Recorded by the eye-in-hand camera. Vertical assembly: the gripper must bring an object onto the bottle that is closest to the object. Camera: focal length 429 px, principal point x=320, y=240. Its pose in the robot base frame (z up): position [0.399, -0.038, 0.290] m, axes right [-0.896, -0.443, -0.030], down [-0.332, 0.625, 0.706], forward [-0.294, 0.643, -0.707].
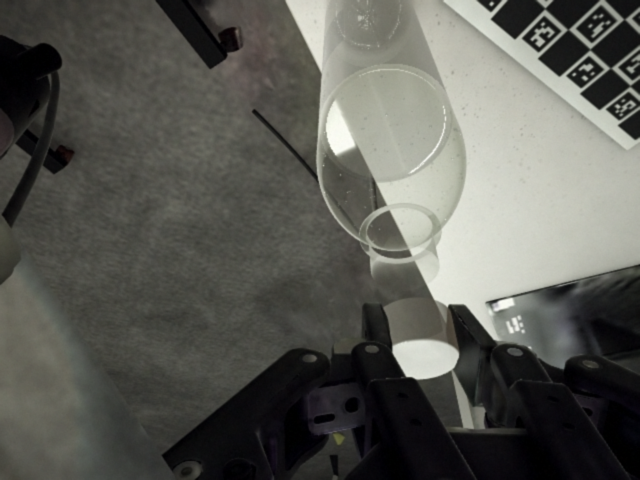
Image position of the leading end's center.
x=413, y=320
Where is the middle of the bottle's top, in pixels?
x=400, y=237
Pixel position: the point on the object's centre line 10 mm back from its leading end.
x=416, y=342
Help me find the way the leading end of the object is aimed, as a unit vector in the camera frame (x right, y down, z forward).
[0.03, -0.71, 0.70]
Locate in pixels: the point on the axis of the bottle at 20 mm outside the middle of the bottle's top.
x=405, y=274
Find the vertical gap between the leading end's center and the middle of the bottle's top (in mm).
26.9 mm
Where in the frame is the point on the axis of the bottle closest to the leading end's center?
x=407, y=289
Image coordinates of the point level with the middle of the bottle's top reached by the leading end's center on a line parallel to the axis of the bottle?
x=405, y=268
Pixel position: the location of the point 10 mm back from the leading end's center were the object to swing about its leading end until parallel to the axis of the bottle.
x=416, y=342
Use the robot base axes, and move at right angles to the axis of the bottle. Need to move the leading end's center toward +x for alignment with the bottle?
Yes
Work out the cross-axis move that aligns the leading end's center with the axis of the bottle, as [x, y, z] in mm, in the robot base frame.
[12.7, -14.9, 0.0]
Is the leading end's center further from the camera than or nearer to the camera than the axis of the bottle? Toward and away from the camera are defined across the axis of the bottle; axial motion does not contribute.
Further
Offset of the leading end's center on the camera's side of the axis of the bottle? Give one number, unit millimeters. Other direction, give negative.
-19.6
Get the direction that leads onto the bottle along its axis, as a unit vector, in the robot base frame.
[0.00, 0.00, -1.00]
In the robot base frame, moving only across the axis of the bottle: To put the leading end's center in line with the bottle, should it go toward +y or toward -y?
-y
